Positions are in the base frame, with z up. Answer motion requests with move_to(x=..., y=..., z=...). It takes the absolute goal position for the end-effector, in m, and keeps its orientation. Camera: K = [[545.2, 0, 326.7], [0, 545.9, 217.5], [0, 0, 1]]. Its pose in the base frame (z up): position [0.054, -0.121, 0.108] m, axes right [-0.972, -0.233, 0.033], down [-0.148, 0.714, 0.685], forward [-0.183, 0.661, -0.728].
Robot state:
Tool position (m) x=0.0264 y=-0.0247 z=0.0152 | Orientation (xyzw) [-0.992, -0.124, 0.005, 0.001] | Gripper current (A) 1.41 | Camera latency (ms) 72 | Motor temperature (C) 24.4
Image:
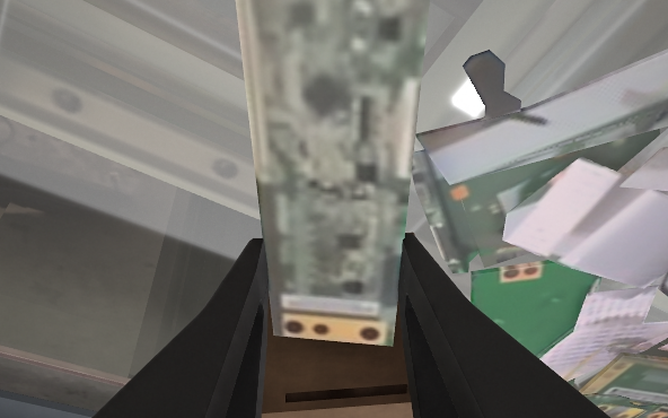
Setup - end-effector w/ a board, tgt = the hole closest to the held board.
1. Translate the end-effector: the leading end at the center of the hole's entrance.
move_to(x=0.0202, y=-0.0138, z=0.0257)
